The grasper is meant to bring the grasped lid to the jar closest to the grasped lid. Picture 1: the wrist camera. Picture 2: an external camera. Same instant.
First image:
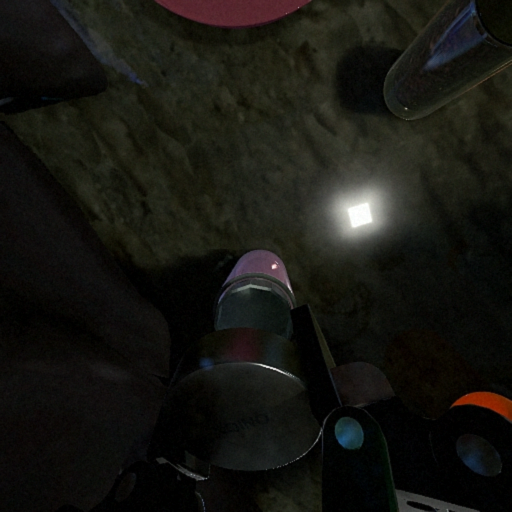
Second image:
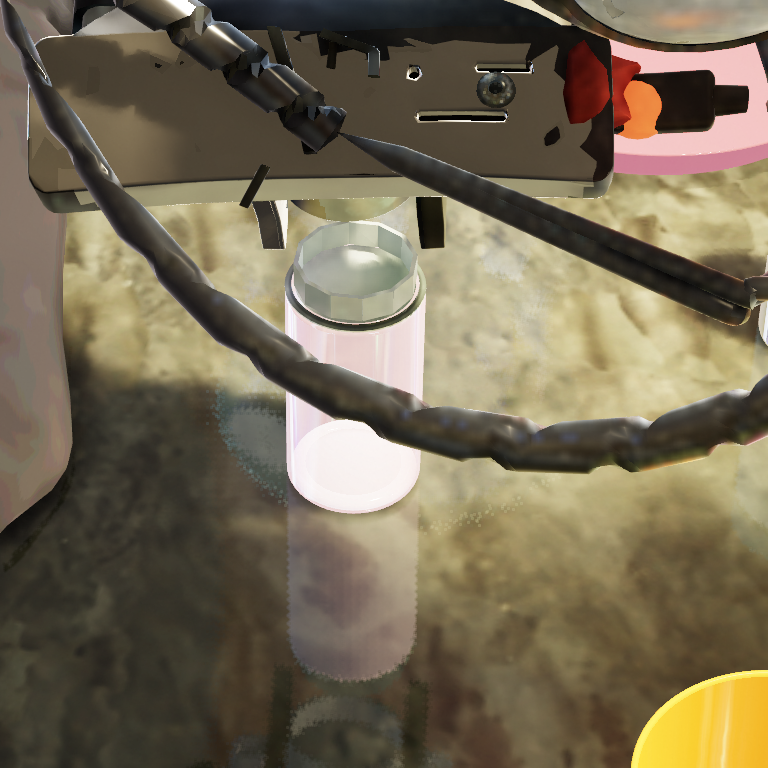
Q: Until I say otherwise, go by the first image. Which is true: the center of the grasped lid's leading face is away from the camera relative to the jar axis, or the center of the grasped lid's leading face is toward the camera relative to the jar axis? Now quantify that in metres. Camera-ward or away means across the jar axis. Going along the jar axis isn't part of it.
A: 0.0025 m away

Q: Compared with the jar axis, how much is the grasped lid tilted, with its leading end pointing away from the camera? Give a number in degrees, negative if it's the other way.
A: -11

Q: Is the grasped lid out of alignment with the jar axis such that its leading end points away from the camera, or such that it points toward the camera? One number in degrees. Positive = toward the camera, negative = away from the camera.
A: 11
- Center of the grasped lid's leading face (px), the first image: (245, 383)
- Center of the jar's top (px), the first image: (253, 323)
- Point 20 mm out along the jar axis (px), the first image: (250, 347)
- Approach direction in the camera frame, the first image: [0.05, -0.18, 0.98]
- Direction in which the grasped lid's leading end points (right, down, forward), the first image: [0.04, -0.37, 0.93]
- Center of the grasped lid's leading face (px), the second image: (351, 166)
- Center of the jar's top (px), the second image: (355, 258)
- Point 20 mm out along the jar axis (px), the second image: (355, 206)
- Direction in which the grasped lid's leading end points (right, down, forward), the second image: [0.07, 0.61, 0.79]
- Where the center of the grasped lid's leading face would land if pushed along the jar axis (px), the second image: (350, 262)
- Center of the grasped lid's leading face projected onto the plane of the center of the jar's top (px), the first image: (253, 328)

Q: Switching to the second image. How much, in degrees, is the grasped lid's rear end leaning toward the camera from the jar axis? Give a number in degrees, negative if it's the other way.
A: 10

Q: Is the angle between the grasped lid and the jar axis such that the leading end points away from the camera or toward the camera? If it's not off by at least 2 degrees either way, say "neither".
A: Away
